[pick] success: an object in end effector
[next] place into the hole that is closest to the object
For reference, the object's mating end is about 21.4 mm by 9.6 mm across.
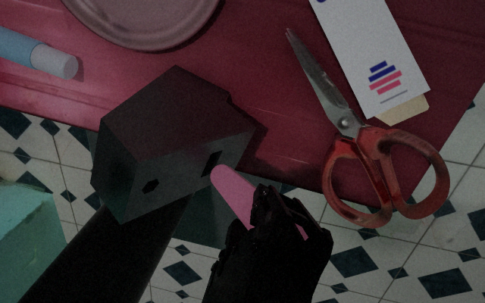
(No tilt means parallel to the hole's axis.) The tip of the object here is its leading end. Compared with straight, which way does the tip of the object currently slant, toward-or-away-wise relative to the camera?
Away from the camera
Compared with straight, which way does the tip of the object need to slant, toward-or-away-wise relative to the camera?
Toward the camera
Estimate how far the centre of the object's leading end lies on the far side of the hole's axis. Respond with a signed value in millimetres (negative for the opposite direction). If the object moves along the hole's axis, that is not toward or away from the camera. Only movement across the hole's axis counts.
-1
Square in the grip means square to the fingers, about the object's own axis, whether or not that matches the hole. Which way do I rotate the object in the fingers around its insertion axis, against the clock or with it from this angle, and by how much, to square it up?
Against the clock, 19°
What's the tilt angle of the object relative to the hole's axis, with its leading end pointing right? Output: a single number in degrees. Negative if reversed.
+1
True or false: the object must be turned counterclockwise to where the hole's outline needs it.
True
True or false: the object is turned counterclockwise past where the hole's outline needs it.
False
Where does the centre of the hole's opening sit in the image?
[211, 163]
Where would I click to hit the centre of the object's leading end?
[215, 169]
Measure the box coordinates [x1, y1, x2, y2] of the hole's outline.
[200, 149, 223, 177]
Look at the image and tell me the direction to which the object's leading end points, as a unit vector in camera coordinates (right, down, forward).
[-0.65, -0.62, 0.43]
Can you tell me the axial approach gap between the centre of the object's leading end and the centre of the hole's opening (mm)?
6 mm
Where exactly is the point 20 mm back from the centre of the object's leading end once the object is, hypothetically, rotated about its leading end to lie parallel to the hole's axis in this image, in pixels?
[234, 187]
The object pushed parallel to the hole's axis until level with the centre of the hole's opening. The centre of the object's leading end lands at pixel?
[210, 163]
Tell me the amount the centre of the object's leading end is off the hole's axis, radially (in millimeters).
1 mm
